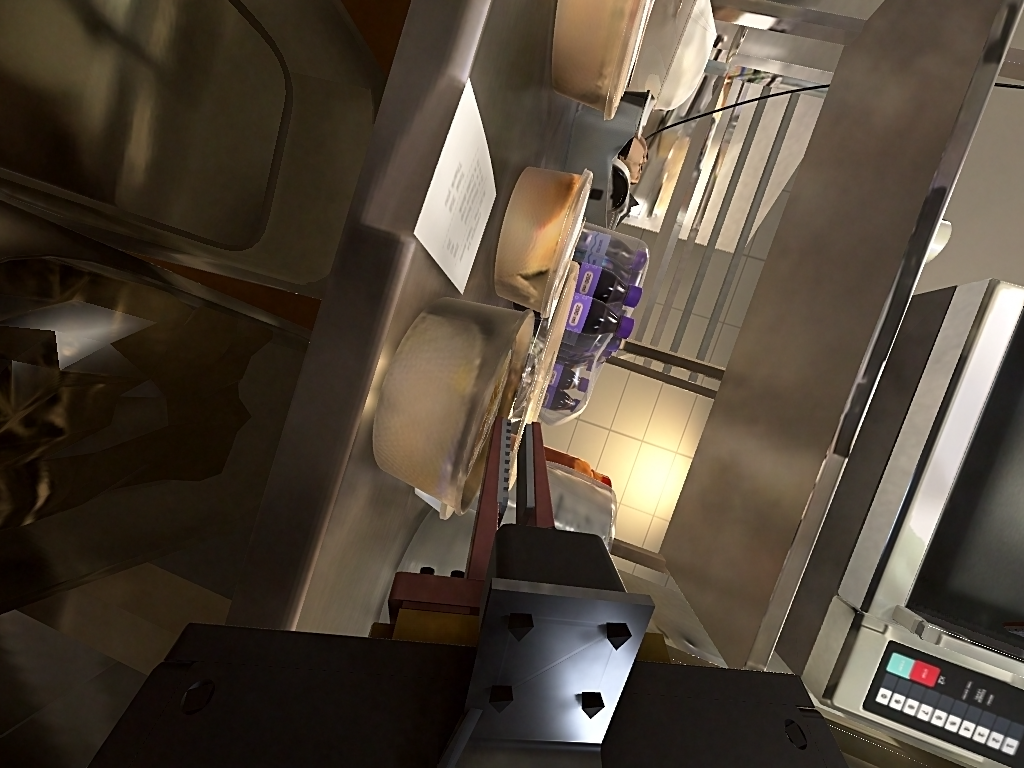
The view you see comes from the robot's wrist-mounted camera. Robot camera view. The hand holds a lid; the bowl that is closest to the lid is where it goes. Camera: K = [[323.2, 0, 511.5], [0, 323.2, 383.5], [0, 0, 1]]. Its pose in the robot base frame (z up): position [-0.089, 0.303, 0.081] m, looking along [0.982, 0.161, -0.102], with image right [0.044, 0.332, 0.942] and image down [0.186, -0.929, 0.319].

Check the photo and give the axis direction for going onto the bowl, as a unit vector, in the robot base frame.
[0.00, 0.00, -1.00]

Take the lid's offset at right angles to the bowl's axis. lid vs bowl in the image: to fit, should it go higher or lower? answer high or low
low

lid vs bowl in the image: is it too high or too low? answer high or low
high

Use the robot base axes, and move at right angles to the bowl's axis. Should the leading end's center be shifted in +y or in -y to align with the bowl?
-y

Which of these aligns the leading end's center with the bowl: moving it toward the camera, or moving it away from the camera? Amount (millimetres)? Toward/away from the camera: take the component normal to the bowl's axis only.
Unclear from this view: probably between 1.0 mm away and 24.0 mm away. I'd look again from closer, or from another side.

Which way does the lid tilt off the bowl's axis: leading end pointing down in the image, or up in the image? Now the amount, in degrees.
Down, 1 degree

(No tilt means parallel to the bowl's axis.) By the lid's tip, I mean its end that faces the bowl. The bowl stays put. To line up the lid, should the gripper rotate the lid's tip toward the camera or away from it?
Rotate the tip 2° toward the camera.

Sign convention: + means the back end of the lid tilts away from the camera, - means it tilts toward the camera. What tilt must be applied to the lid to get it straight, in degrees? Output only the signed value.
+2

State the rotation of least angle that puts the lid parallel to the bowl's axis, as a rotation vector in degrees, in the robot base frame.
[1, 2, 0]
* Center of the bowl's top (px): (501, 411)
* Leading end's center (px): (536, 376)
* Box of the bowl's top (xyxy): [459, 310, 534, 516]
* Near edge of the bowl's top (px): (483, 415)
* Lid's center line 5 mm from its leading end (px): (543, 379)
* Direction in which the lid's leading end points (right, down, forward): [-0.95, -0.29, 0.14]
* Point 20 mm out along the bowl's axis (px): (528, 420)
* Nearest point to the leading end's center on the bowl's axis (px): (522, 418)
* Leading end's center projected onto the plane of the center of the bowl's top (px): (513, 369)
